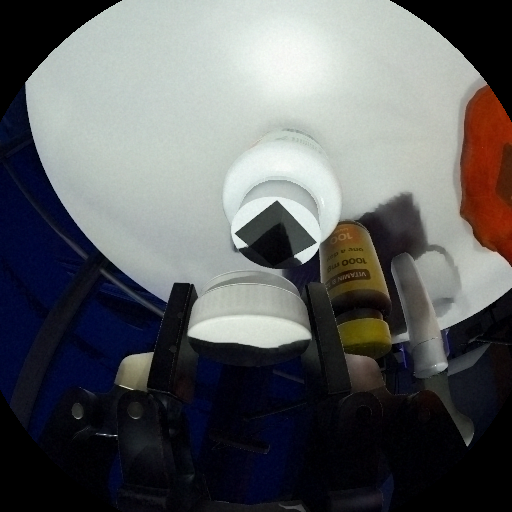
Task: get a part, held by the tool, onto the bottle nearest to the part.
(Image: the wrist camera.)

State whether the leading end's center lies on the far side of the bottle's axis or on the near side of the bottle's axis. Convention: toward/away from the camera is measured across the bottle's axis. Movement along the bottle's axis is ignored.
far side
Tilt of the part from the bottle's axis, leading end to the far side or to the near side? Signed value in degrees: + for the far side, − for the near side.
4
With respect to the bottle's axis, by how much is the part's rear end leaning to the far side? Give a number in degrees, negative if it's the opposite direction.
-4
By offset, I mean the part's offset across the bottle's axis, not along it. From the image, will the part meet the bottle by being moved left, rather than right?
No
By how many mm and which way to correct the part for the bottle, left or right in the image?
3 mm right
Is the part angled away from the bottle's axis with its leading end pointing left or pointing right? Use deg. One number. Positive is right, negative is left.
-11
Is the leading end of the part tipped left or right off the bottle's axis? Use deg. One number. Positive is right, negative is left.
-11
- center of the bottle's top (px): [275, 237]
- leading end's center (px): [249, 305]
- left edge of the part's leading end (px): [199, 300]
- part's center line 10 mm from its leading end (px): [249, 329]
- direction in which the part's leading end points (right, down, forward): [-0.01, -0.66, 0.75]
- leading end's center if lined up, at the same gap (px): [267, 275]
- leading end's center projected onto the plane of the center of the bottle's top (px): [258, 269]
